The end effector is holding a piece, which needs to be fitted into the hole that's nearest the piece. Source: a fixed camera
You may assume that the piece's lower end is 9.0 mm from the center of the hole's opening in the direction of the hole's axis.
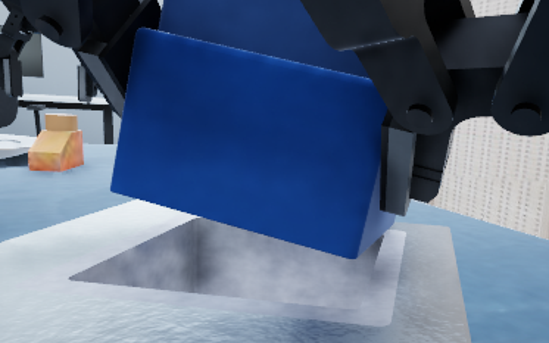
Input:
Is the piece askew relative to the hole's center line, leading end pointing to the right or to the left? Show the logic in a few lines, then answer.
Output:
Leading end at (275, 210)
50 mm back along its center line: (312, 37)
If it were straight, that would be at (280, 31)
The difference has a component of 32.2 px to the right
At about 3.68 px/mm, that's 32.2 / 3.68 = 8.8 mm
Its back end leans asin(8.8 / 50) = 10° that way, so its leading end points to the left
=> Left
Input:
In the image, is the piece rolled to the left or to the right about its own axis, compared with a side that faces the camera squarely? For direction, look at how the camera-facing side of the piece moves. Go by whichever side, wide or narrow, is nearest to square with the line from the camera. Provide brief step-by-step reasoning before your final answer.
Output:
Across its leading end, its midline runs from (178, 183) to (378, 238)
Square to the camera, that would run from (163, 187) to (379, 231)
So it's rolled about 19° to the left
=> Left
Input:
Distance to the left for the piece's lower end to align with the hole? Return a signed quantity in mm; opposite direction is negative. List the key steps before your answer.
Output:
Leading end at (275, 210), hole at (257, 252)
Gap along the axis ≈ 9.0 mm
Pushed straight in, it lands at (274, 240)
Its miss has a component of 16.8 px to the right
Scale that way ≈ 3.62 px/mm
Offset = 16.8 / 3.62 = 4.6 mm
=> 4.6
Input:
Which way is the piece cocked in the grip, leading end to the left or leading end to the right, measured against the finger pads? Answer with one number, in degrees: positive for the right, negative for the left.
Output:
0
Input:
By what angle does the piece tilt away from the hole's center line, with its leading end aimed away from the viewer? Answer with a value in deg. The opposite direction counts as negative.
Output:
-1
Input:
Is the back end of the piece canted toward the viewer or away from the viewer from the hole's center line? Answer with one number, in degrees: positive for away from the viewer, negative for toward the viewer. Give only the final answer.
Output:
1
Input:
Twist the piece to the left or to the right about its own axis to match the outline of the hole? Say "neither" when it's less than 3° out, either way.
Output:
Right
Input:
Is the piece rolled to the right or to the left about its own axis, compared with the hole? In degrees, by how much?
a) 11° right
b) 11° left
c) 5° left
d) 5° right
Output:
c
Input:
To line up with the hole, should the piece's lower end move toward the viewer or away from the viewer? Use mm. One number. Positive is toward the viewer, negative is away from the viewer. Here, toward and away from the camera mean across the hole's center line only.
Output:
12.5
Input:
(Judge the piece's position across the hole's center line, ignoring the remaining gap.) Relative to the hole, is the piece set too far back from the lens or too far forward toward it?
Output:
Too far back from the lens, 12.5 mm.
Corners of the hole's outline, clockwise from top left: (63, 279), (196, 217), (384, 234), (359, 310)
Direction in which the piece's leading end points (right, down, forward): [-0.23, 0.96, 0.14]
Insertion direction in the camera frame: [-0.07, 0.98, 0.20]
